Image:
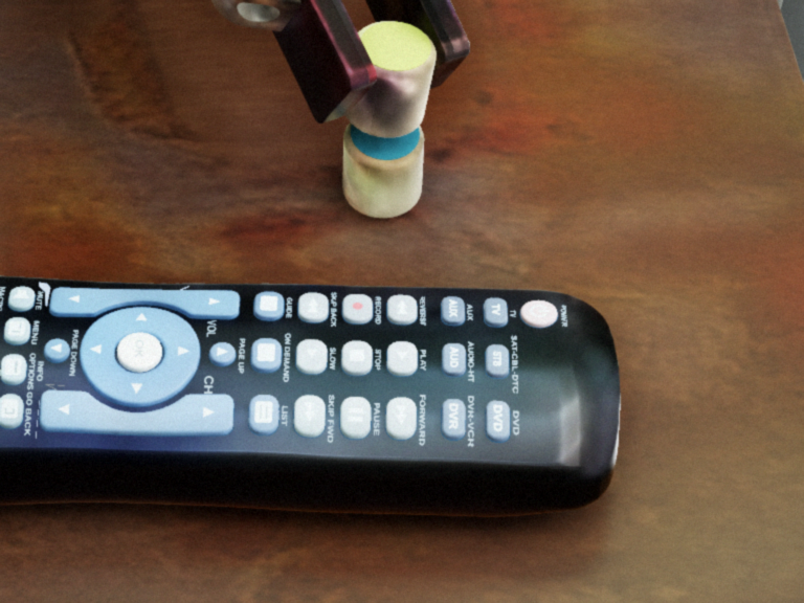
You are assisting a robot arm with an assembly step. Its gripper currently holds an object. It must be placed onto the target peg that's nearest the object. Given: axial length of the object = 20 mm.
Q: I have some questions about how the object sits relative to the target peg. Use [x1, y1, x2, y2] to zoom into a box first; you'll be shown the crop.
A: [260, 0, 440, 180]
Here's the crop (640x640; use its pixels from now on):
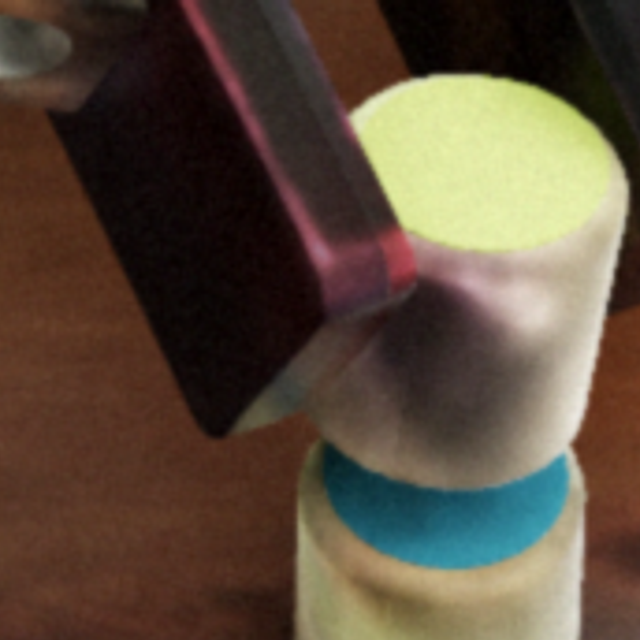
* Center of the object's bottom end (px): (437, 395)
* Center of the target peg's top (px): (442, 483)
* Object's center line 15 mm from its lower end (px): (472, 218)
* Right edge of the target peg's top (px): (585, 487)
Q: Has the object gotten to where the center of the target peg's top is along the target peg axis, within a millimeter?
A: No
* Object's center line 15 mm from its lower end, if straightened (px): (442, 235)
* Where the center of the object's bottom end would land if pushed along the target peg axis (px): (434, 463)
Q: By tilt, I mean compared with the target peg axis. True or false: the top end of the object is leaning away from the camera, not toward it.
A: True
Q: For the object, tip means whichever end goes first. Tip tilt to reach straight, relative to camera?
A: 6.7° away from the camera.
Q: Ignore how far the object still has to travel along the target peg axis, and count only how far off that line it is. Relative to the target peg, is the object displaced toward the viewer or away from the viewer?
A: Away from the viewer
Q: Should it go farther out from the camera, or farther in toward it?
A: Farther in toward the camera, 1.6 mm.
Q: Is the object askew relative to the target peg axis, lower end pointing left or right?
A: Left
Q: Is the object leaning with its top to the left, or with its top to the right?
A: Top to the right
